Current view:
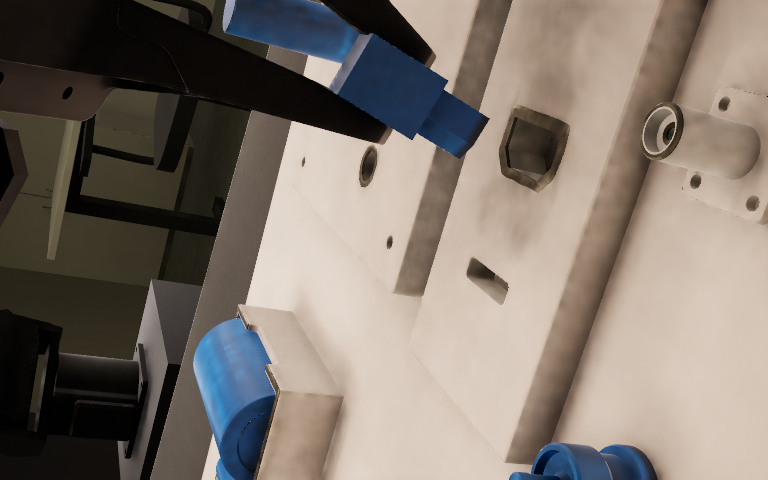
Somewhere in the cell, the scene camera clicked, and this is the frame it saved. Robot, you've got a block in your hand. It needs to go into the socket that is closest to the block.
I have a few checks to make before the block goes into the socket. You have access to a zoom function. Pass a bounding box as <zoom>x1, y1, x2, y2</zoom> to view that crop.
<zoom>290, 0, 660, 370</zoom>
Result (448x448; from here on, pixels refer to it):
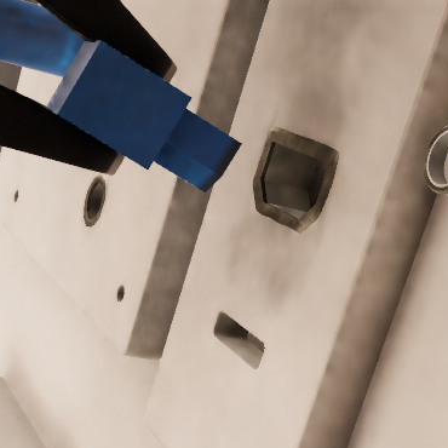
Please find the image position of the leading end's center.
(212, 163)
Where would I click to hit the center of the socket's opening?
(289, 181)
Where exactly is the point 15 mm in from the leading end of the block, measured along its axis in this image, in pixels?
(130, 112)
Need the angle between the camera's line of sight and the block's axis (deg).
75
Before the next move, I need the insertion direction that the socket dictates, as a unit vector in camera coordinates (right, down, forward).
[0.90, 0.16, 0.39]
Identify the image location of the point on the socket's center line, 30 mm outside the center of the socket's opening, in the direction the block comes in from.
(121, 140)
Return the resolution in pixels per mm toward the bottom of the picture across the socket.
6.3
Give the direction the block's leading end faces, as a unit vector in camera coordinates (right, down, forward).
[0.84, 0.48, 0.23]
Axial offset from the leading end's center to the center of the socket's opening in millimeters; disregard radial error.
15 mm
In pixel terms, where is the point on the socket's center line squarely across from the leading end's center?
(211, 162)
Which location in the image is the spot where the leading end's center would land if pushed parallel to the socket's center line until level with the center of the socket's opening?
(290, 182)
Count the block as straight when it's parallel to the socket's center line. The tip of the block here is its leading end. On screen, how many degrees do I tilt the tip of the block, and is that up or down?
18°, up
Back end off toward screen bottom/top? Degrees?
Toward screen top, 18°
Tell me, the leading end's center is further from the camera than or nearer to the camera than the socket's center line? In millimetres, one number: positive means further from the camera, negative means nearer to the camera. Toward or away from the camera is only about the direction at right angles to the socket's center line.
0
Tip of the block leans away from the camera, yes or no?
No
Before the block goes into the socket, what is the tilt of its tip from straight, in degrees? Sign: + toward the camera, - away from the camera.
+12°
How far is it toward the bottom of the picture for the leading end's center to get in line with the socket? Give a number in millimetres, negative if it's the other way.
0
